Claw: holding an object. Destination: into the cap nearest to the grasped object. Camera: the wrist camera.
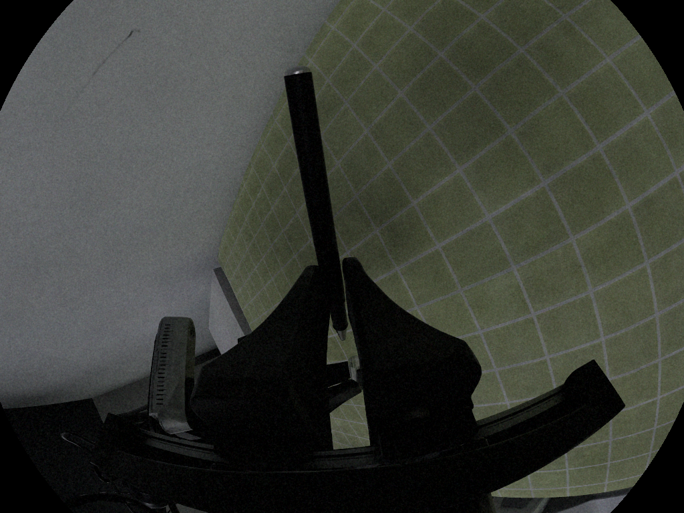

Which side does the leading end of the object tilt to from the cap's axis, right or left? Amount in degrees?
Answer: 0°
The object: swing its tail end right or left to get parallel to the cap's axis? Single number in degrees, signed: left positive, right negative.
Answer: 0
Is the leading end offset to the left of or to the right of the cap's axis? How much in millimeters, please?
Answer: Left, 5.3 mm
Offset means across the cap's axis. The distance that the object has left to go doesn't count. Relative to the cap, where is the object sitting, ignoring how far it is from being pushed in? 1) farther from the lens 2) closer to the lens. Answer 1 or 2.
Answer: 1
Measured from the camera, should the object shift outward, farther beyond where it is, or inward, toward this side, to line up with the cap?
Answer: Inward
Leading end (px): (343, 338)
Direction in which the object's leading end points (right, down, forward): [0.10, 0.75, 0.66]
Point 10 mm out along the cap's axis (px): (354, 355)
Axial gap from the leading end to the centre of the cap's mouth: 30.9 mm
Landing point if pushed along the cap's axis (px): (346, 361)
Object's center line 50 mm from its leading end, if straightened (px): (333, 280)
